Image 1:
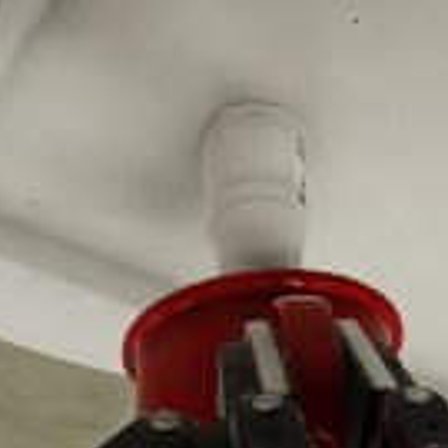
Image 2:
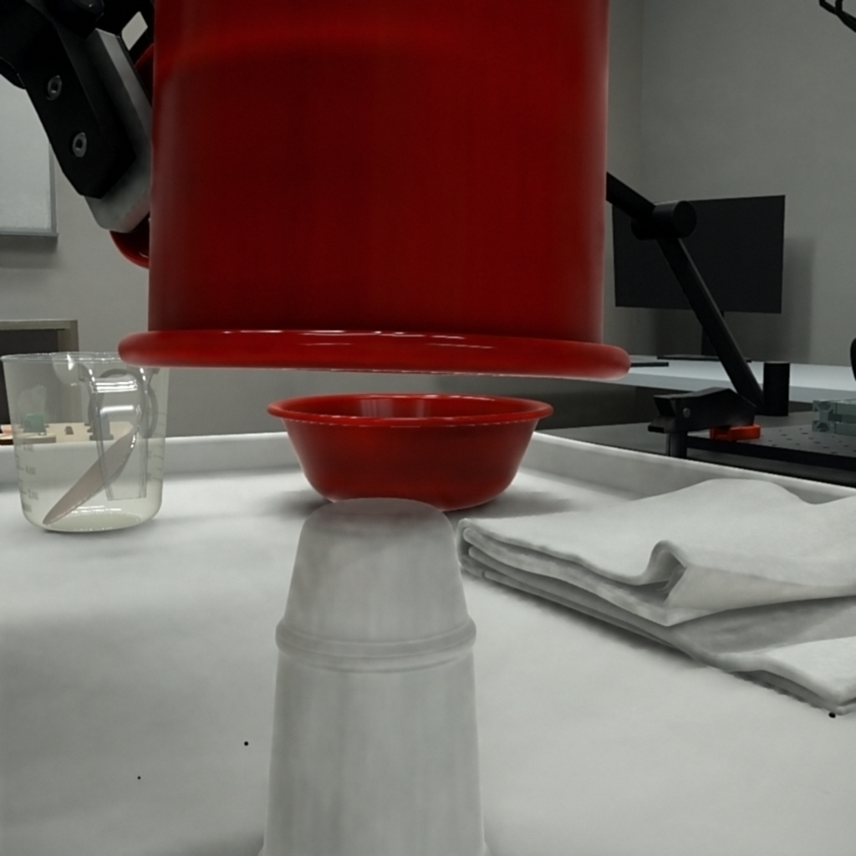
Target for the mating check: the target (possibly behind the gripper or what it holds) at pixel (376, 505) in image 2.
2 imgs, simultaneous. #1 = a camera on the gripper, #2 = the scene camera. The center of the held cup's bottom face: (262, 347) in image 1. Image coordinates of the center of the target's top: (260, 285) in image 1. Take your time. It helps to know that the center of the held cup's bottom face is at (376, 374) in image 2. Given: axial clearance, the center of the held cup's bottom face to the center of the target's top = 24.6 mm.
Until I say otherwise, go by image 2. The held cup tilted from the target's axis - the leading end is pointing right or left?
left
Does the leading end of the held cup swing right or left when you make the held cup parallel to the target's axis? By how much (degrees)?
2° right
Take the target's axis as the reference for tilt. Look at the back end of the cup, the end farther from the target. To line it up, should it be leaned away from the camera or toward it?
Toward it
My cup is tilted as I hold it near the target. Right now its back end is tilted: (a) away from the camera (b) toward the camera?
a
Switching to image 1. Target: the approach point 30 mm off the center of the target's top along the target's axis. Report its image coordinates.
(262, 361)
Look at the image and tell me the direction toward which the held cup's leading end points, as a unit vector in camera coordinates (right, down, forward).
[0.01, -0.75, 0.66]
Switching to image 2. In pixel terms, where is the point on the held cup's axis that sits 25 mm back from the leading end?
(380, 237)
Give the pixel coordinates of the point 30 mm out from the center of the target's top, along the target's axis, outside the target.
(376, 344)
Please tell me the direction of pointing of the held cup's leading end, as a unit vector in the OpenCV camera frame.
[-0.03, 1.00, 0.05]
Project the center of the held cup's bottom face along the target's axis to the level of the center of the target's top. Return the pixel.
(376, 505)
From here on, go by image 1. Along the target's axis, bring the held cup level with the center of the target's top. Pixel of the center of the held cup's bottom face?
(261, 285)
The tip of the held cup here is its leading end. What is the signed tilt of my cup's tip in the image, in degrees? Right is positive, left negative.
-4°
